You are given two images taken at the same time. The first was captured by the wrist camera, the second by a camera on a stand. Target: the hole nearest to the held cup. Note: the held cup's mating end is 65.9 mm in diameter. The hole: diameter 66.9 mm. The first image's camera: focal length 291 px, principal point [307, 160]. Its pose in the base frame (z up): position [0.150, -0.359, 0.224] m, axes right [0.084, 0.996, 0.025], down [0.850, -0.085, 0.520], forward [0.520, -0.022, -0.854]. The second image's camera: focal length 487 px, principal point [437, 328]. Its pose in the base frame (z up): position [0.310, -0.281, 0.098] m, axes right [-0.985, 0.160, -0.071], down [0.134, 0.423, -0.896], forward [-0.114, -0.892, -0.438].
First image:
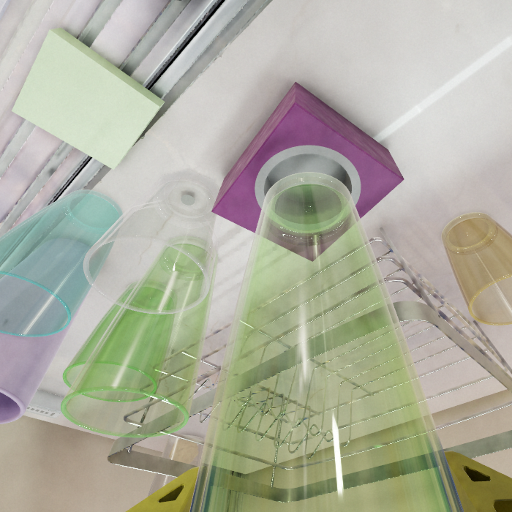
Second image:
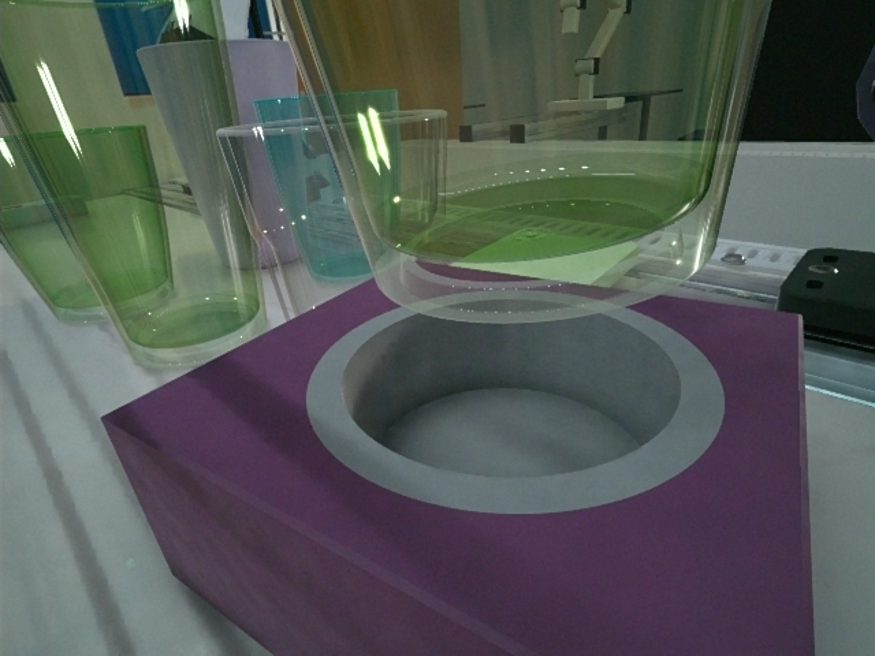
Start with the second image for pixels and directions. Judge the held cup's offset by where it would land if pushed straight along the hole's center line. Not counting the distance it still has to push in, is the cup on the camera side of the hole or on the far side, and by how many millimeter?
On the far side, 2.0 mm.

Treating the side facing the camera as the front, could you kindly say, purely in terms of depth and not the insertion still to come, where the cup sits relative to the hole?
Behind it

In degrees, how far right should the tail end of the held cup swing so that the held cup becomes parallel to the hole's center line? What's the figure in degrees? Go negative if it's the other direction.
5.0

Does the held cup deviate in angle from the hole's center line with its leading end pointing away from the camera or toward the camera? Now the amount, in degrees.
away, 1.8°

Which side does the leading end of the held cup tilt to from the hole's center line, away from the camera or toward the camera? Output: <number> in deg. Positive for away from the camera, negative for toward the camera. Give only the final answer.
1.8
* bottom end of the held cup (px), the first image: [308, 205]
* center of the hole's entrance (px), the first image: [308, 191]
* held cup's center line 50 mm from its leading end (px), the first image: [311, 270]
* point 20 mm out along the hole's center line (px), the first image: [308, 209]
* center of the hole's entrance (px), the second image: [503, 362]
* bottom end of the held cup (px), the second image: [532, 251]
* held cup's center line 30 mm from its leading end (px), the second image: [519, 75]
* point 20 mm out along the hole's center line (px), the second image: [501, 271]
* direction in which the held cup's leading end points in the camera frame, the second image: [0.16, 0.88, 0.45]
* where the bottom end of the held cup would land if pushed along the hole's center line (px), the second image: [531, 357]
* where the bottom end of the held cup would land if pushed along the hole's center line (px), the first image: [307, 185]
